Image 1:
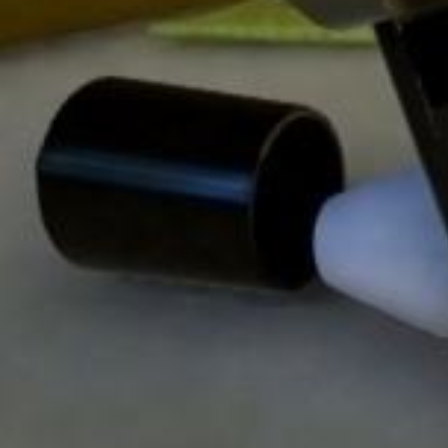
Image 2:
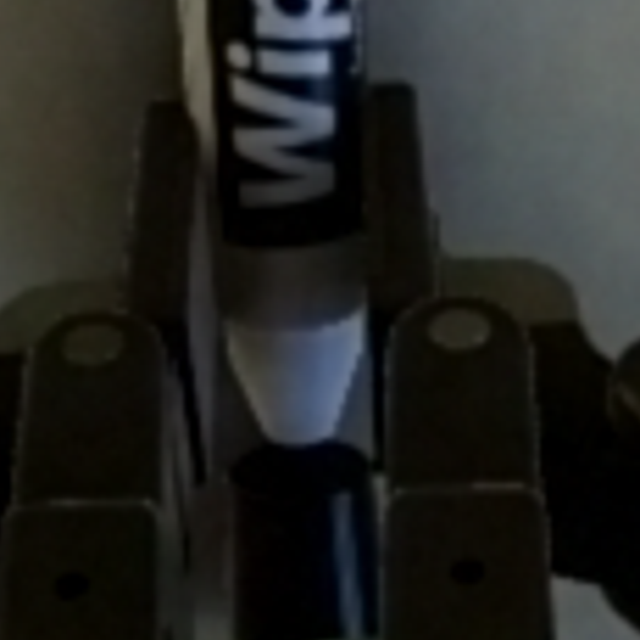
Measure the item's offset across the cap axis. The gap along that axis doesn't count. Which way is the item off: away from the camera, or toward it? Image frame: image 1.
away

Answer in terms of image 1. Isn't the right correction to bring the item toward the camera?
Yes

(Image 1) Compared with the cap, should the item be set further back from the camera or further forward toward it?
Further forward

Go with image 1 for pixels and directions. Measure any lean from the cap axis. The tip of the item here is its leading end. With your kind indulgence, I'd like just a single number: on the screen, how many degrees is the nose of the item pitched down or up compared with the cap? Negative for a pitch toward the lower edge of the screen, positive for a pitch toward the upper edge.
-6.0°

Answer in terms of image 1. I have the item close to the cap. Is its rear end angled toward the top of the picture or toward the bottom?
Top

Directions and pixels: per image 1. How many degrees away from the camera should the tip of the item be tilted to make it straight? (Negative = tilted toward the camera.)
-3.7°

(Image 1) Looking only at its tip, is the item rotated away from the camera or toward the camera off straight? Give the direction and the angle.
Away from the camera, 3.7°

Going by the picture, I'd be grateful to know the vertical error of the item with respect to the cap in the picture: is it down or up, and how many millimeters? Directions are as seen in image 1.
Down, 3.0 mm

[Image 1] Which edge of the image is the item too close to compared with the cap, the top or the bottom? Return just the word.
bottom

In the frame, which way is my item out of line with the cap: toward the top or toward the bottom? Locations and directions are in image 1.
bottom
